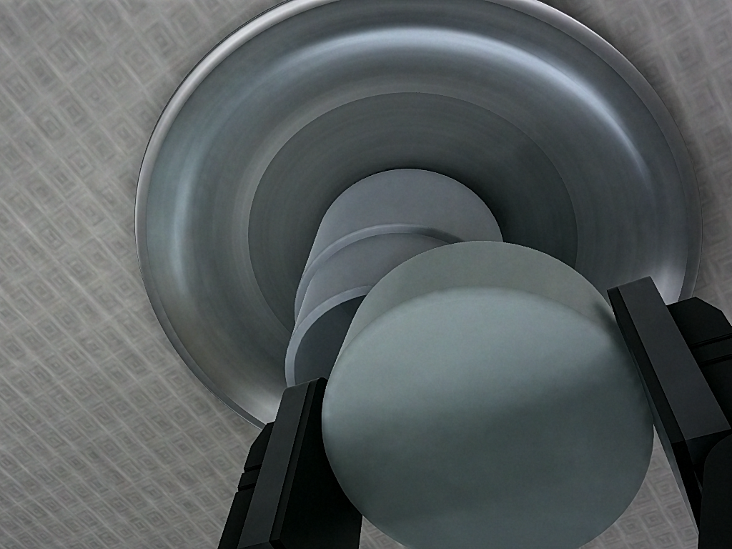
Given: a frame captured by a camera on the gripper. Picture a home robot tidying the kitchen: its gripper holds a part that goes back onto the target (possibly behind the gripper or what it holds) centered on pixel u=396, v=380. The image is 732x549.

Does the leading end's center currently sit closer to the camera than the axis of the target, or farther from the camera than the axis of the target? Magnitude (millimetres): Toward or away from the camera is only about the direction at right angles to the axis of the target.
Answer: 7 mm closer
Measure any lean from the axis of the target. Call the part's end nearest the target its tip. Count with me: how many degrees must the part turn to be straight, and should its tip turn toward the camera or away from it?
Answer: 9 degrees, toward the camera.
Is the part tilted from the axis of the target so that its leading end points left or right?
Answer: right
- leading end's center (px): (481, 372)
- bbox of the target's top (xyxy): [284, 283, 510, 463]
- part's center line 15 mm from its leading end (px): (481, 416)
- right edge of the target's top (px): (511, 384)
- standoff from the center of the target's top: 5 mm
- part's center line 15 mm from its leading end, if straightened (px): (485, 428)
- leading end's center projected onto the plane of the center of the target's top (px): (480, 355)
